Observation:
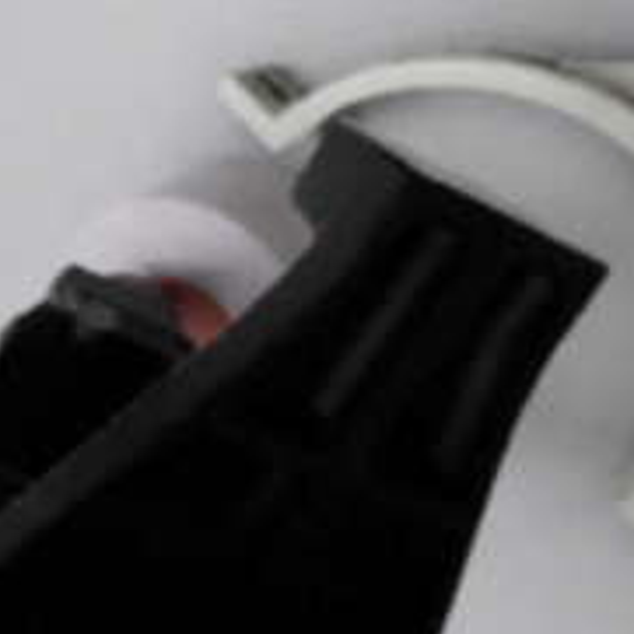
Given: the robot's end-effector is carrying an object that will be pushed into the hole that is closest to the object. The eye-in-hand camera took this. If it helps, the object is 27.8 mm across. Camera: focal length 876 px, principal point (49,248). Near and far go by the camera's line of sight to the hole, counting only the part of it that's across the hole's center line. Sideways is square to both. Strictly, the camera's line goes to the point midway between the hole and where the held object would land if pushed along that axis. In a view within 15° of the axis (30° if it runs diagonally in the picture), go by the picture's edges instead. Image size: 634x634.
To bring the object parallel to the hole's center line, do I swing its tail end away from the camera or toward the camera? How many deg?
Away, 16°

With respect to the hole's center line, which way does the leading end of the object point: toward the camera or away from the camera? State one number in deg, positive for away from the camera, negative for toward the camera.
16

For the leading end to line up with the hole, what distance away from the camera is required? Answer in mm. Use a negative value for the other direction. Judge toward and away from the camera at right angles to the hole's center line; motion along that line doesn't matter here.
0

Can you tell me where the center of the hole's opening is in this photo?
(173,344)

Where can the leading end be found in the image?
(126,329)

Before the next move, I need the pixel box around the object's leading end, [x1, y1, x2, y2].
[72, 271, 183, 385]

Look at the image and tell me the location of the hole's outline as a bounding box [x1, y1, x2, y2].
[118, 283, 233, 404]

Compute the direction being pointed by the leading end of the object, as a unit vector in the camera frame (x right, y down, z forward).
[0.41, -0.14, 0.90]

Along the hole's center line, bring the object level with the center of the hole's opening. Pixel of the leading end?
(149,313)
